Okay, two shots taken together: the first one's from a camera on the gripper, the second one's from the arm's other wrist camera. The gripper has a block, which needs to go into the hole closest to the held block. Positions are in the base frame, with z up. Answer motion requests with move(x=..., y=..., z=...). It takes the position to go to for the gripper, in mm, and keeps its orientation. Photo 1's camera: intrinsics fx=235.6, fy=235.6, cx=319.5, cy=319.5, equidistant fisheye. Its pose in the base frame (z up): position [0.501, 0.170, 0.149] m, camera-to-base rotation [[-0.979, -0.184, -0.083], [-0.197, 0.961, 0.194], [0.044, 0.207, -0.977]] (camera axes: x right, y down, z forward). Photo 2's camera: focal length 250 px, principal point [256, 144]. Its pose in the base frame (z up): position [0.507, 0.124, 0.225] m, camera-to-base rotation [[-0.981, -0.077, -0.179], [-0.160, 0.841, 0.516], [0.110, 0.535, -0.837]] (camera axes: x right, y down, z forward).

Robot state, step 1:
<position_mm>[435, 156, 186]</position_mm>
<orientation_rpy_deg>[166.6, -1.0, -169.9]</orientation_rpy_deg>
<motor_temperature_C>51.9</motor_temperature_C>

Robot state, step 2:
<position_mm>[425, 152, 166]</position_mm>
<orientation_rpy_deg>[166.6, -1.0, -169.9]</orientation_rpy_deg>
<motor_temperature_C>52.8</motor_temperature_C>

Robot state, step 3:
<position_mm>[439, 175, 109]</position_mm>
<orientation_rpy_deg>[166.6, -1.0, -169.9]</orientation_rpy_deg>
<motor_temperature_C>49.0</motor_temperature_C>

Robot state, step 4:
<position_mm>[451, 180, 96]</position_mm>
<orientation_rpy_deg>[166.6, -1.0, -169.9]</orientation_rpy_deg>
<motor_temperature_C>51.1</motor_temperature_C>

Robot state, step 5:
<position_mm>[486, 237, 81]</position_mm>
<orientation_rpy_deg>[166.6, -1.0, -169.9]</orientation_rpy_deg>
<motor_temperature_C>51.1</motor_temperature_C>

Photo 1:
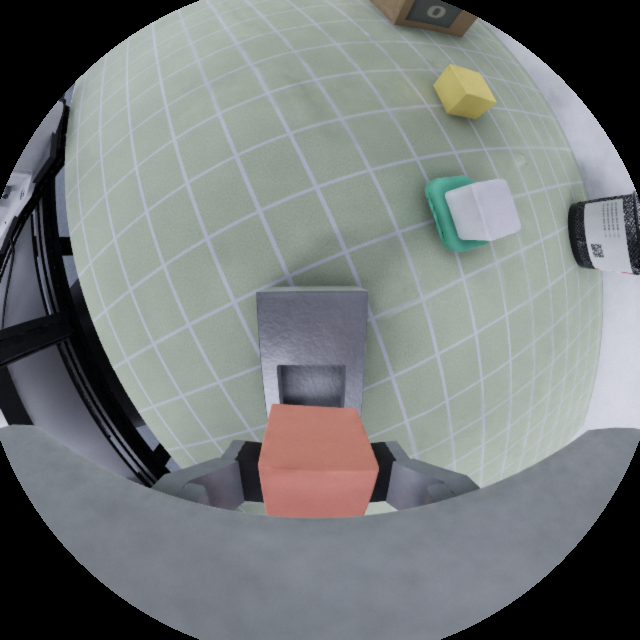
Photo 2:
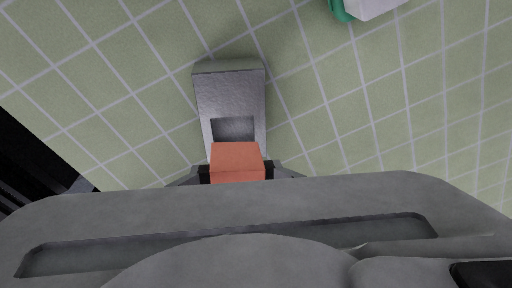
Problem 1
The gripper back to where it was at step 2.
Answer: move(x=425, y=152, z=166)
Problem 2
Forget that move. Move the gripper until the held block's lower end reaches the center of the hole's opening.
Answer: move(x=486, y=235, z=46)
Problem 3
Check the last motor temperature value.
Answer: 51.1 C
